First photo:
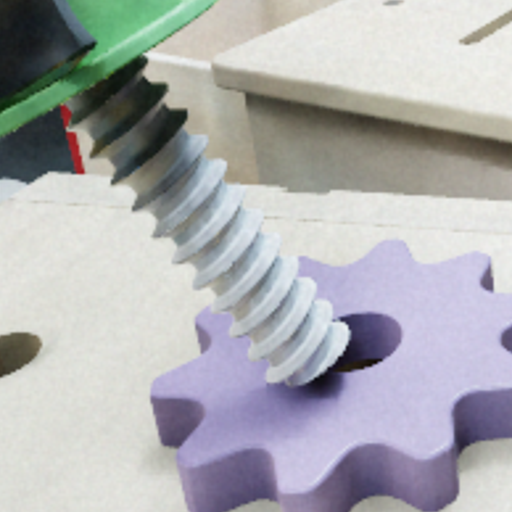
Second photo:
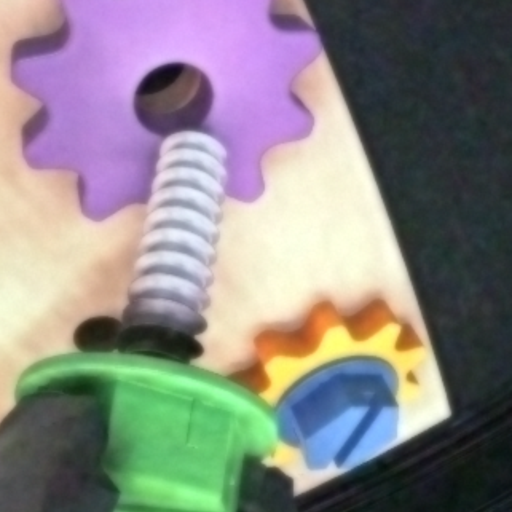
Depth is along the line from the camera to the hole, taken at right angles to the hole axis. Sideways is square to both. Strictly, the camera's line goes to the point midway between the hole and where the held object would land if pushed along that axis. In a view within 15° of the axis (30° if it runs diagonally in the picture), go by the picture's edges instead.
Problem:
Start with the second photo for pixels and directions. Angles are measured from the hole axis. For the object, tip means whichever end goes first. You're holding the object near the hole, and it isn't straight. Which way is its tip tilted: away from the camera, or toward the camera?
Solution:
toward
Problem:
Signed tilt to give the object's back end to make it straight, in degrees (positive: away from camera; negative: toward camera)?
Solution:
-7°
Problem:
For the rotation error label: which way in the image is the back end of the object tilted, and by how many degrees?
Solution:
Left, 25°
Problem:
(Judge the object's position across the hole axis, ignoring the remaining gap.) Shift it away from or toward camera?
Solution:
Toward
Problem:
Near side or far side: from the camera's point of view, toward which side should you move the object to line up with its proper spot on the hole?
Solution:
Near side
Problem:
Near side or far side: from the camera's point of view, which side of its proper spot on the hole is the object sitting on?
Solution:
Far side
